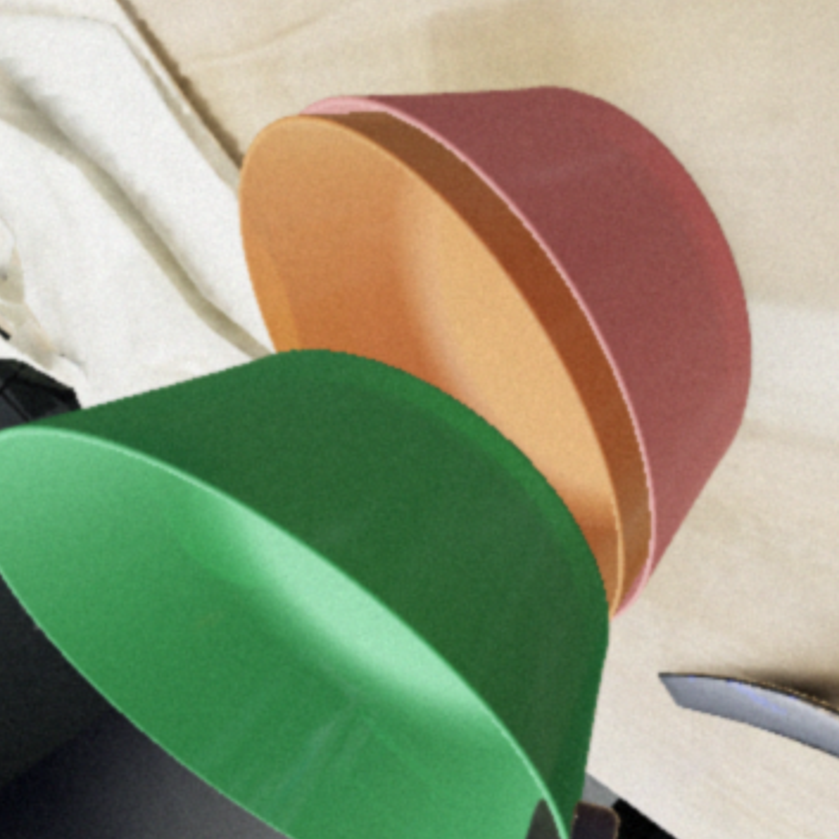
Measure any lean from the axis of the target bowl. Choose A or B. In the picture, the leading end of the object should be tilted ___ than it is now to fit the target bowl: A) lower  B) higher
A

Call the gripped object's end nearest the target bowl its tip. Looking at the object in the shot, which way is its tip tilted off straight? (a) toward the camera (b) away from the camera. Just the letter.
b

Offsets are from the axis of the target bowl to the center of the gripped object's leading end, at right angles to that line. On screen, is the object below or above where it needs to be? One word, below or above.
below
